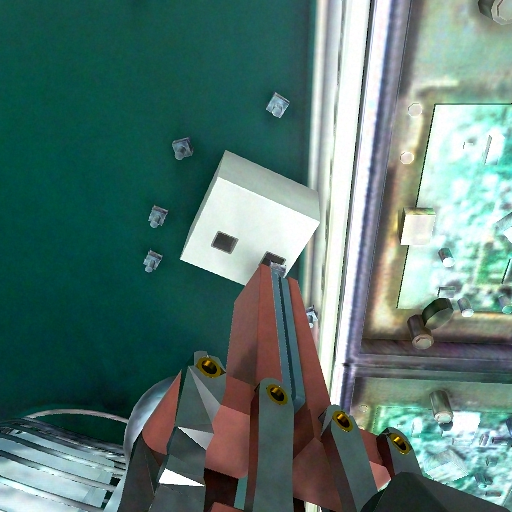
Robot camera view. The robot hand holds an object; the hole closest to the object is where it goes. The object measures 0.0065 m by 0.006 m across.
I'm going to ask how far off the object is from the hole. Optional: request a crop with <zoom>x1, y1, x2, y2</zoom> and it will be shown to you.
<zoom>210, 200, 310, 300</zoom>
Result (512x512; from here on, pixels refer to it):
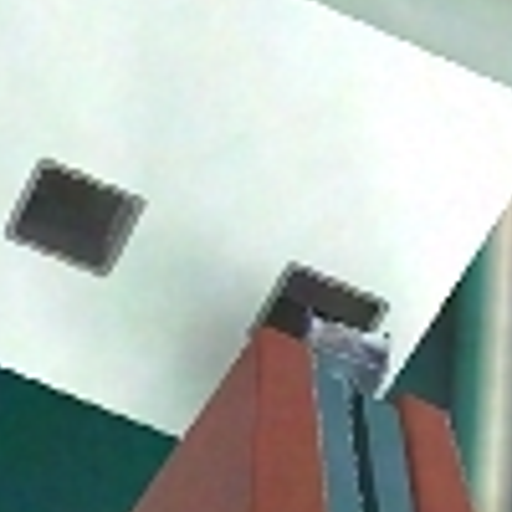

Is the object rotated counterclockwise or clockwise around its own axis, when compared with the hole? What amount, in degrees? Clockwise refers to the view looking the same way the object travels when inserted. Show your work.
Across its leading end, its midline runs from [296, 330] to [377, 356]
Matched to the hole, that would run from [298, 327] to [376, 359]
So it's rolled about 5° counterclockwise
So: 5° counterclockwise

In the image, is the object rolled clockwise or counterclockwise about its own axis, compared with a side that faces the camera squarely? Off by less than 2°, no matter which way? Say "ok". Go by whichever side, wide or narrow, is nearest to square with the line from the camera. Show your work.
Across its leading end, its midline runs from [296, 330] to [377, 356]
Square to the camera, that would run from [294, 340] to [380, 346]
So it's rolled about 18° clockwise
So: Clockwise

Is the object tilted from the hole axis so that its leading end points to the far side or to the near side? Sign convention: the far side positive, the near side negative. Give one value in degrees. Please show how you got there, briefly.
Leading end at [337, 343]
10 mm back along its center line: [331, 432]
If it were straight, that would be at [332, 426]
The difference has a component of 5.8 px to the far side
At about 10.86 px/mm, that's 5.8 / 10.86 = 0.5 mm
Its back end leans asin(0.5 / 10) = 3° that way, so its leading end points to the near side
So: -3

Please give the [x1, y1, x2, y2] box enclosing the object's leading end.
[284, 305, 390, 381]

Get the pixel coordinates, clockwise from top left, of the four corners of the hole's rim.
[294, 269], [381, 306], [341, 370], [255, 334]

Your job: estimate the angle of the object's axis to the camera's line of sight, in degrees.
40

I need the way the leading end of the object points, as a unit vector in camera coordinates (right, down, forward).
[0.08, -0.62, 0.78]

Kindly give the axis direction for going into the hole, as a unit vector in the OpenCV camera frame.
[0.07, -0.58, 0.81]

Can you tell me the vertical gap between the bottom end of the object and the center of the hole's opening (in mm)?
3.3

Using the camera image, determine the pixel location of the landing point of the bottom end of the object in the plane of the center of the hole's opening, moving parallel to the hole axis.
[339, 318]

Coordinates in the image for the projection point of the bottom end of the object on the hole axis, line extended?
[316, 345]
